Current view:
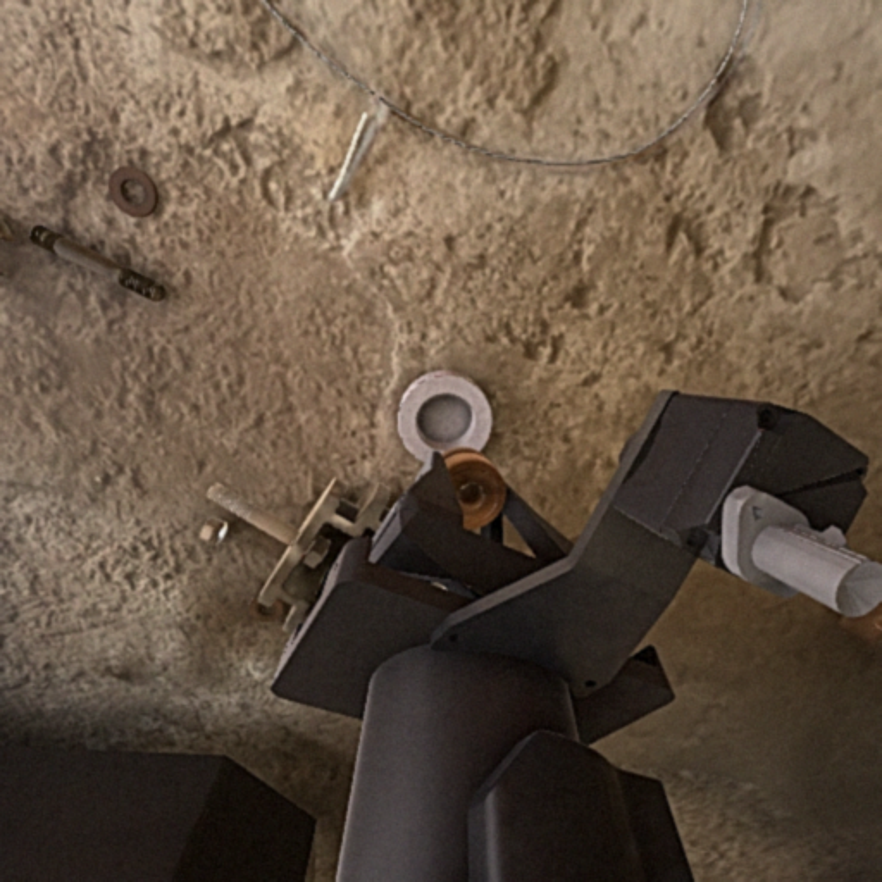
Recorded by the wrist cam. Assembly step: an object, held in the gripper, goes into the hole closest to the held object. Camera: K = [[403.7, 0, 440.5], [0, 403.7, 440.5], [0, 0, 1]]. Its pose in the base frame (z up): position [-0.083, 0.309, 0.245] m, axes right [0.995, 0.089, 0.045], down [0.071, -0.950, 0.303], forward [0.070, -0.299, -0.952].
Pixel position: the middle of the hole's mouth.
(445, 422)
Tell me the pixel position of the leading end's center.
(459, 477)
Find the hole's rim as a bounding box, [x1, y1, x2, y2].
[415, 393, 475, 451]
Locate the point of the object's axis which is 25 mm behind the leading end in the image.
(470, 495)
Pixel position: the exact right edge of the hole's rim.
(474, 416)
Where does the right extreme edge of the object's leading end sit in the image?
(490, 469)
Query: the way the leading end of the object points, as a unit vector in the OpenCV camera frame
[-0.14, -0.23, 0.96]
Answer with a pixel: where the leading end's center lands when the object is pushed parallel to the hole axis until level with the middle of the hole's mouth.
(454, 453)
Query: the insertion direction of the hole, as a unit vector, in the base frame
[0.00, 0.00, -1.00]
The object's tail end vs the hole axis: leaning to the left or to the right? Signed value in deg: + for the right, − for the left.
6.5
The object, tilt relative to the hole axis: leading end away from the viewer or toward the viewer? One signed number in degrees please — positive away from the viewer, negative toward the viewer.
2.9
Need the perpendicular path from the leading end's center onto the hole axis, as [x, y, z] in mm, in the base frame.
[-7.0, 18.7, 0.0]
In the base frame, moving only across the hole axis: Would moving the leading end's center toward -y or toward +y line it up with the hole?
+y
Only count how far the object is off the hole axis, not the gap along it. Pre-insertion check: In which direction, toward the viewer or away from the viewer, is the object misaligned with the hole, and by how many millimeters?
Away from the viewer, 20 mm
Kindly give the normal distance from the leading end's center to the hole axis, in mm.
20 mm
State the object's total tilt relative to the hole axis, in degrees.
7.1 degrees
